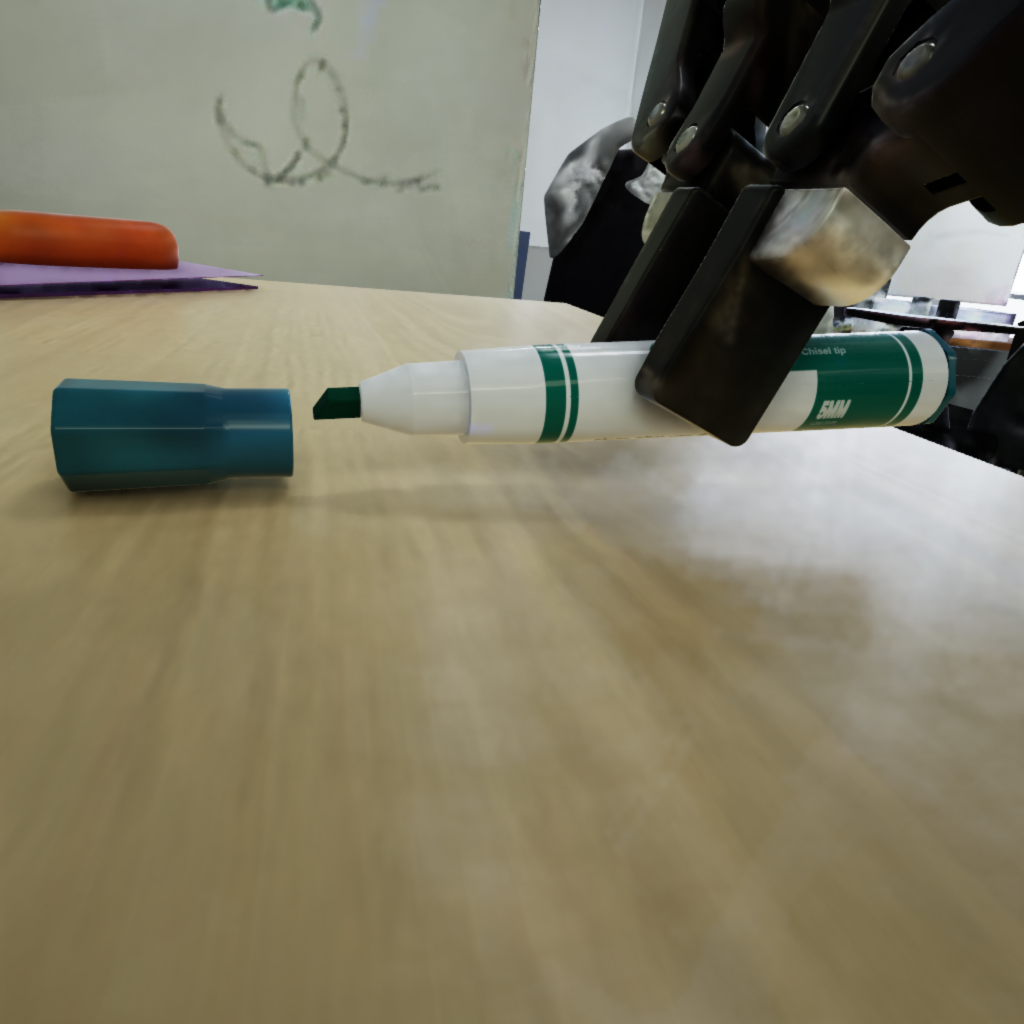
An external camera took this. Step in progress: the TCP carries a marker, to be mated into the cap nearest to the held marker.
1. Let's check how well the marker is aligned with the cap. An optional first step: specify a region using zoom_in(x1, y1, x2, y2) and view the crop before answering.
zoom_in(250, 290, 500, 540)
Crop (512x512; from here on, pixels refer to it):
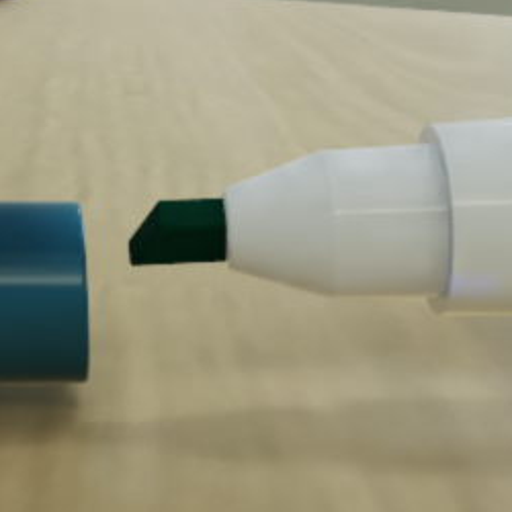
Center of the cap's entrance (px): [83, 292]
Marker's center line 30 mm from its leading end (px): [494, 225]
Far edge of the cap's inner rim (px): [80, 291]
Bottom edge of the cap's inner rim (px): [87, 372]
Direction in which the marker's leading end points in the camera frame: [-0.96, 0.08, -0.26]
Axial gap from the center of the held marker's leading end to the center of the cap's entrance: 3.4 mm
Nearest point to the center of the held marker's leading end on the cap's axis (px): [126, 292]
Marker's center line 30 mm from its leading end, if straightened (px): [489, 241]
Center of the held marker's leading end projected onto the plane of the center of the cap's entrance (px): [83, 241]
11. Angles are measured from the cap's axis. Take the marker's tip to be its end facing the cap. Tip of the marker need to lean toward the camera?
Yes
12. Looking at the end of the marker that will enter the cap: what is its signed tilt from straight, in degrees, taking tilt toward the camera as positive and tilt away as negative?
-3°
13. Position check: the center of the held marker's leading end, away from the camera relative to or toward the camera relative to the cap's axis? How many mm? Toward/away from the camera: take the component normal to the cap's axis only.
Unclear from this view: somewhere between 13.0 mm toward and 3.0 mm away. A closer look or another angle would help.
